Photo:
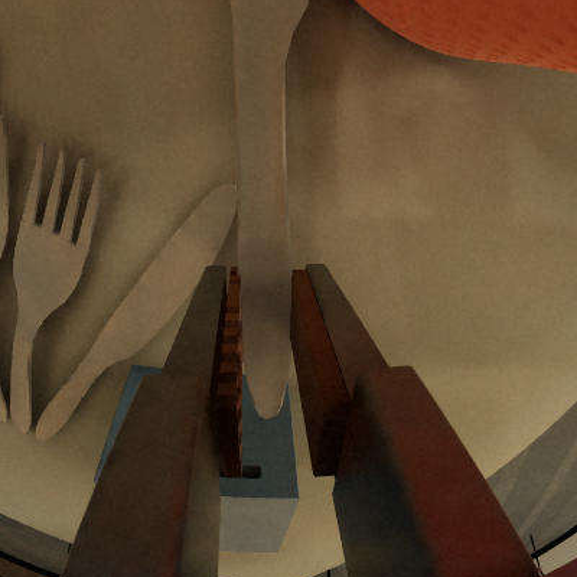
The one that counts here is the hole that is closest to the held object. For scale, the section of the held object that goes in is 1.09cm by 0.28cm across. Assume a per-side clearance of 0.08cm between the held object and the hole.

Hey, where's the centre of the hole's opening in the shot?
(239, 471)
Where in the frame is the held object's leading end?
(268, 415)
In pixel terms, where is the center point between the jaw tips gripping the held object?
(265, 300)
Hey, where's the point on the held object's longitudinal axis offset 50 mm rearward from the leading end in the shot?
(262, 211)
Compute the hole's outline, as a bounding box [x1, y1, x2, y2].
[216, 463, 261, 478]
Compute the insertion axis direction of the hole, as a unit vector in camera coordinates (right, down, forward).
[-0.09, 0.87, 0.48]
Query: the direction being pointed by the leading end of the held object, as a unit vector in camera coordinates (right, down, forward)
[0.02, 0.92, 0.40]
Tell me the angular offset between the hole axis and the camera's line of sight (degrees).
31 degrees
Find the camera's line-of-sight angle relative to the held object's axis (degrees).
44 degrees
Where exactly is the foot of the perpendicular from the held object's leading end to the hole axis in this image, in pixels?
(243, 423)
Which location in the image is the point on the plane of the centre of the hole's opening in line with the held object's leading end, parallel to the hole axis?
(260, 464)
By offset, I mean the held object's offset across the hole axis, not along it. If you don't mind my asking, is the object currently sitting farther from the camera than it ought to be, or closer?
farther
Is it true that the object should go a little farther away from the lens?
No
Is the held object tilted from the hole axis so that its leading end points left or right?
Right
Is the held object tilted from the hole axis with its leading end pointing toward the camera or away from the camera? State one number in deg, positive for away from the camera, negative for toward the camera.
-5
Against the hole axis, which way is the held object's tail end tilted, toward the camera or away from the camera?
Away
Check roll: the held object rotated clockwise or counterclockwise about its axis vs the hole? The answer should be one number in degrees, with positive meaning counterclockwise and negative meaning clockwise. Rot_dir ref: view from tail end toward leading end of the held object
+1
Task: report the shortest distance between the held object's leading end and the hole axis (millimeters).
7 mm
